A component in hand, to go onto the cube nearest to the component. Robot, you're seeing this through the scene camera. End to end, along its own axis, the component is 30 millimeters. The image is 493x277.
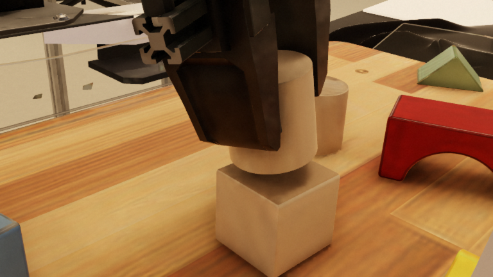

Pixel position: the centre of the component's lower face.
[273, 150]
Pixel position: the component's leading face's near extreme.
[272, 174]
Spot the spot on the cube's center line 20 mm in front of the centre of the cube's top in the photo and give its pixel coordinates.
[281, 115]
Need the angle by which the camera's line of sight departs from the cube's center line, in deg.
60.6
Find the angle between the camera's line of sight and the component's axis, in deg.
59.2
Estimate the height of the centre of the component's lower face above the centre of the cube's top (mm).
6.5
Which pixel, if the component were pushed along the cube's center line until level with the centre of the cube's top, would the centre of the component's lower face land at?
[272, 167]
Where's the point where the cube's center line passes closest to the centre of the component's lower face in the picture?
[279, 153]
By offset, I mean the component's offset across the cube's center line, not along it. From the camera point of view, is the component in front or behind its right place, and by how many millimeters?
Behind, 1.8 mm
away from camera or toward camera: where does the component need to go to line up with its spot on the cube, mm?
toward camera, 1.8 mm
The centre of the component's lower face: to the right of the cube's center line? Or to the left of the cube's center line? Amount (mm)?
2.0 mm left
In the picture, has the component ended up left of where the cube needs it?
Yes
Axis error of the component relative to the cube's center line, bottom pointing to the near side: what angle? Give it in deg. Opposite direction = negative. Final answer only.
-3.9
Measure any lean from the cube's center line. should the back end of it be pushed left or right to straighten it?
right
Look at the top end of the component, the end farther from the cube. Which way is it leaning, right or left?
Left
